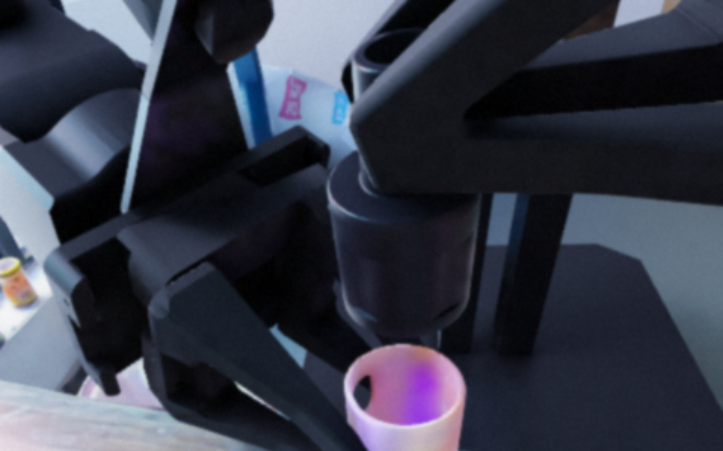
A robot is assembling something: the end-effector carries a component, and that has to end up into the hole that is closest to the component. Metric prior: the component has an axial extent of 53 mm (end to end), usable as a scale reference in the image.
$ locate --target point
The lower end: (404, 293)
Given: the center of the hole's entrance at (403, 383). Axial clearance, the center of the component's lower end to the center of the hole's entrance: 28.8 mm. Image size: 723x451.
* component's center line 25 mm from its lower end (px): (402, 202)
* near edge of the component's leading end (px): (403, 341)
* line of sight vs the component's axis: 43°
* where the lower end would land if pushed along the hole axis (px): (402, 381)
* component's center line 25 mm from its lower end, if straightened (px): (406, 190)
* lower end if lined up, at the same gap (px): (405, 295)
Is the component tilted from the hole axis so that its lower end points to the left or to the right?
right
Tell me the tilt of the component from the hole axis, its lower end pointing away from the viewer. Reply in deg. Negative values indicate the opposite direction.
10
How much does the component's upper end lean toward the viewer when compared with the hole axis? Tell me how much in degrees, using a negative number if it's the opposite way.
10
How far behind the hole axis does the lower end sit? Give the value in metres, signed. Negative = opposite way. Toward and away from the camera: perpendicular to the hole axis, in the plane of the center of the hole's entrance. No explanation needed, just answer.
0.0006
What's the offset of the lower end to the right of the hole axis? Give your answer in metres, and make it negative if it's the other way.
-0.0002
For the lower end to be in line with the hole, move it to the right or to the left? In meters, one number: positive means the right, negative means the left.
0.0002
